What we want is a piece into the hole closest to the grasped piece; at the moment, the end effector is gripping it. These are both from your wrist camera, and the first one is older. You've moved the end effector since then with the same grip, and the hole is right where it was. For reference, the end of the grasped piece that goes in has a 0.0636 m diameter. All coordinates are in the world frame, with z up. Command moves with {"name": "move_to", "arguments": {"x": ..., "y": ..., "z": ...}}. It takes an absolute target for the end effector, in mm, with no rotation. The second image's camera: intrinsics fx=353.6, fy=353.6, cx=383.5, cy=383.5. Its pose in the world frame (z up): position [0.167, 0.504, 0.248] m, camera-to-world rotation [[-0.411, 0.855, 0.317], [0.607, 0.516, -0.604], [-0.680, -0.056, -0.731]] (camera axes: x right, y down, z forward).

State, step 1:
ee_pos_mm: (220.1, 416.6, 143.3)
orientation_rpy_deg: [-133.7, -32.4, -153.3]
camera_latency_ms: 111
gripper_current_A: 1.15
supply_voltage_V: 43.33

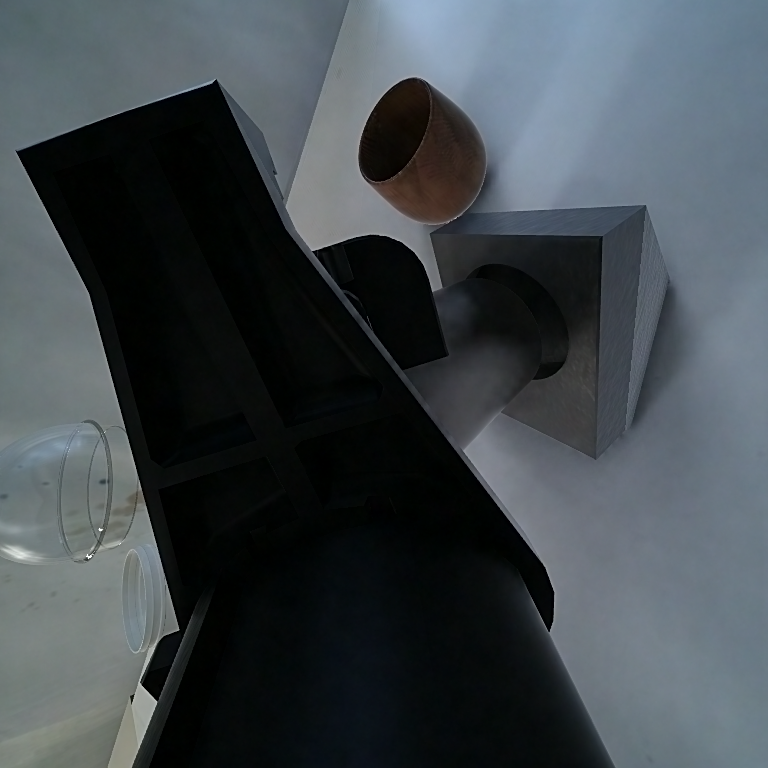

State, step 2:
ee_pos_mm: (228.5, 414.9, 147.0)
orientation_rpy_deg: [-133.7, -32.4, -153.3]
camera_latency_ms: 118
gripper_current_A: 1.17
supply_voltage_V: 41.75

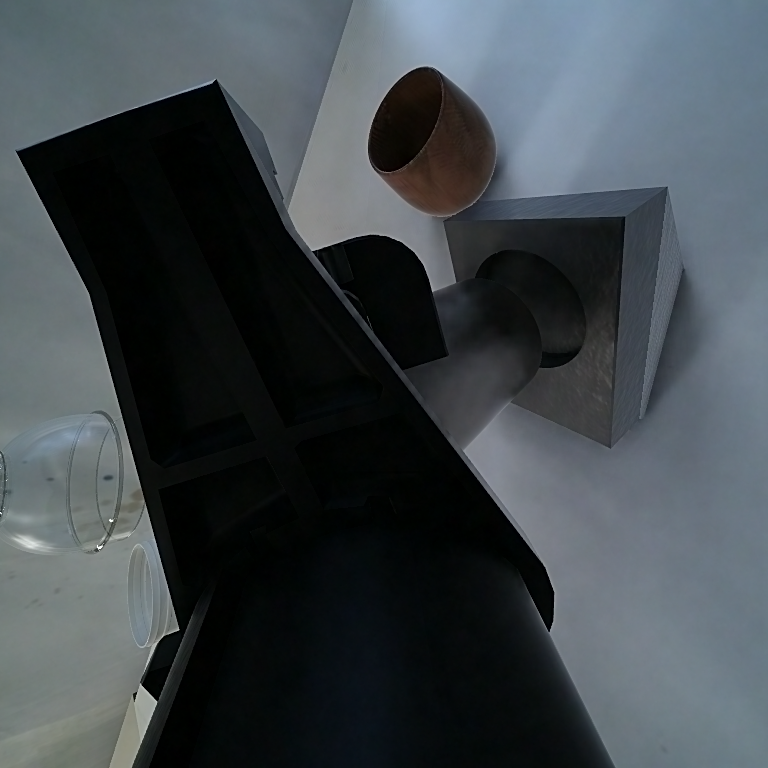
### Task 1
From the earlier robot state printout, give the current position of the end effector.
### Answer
(228.5, 414.9, 147.0)
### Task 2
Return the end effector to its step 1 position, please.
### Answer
{"name": "move_to", "arguments": {"x": 220.1, "y": 416.6, "z": 143.3}}
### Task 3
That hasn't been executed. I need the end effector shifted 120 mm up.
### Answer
{"name": "move_to", "arguments": {"x": 228.5, "y": 414.9, "z": 267.0}}
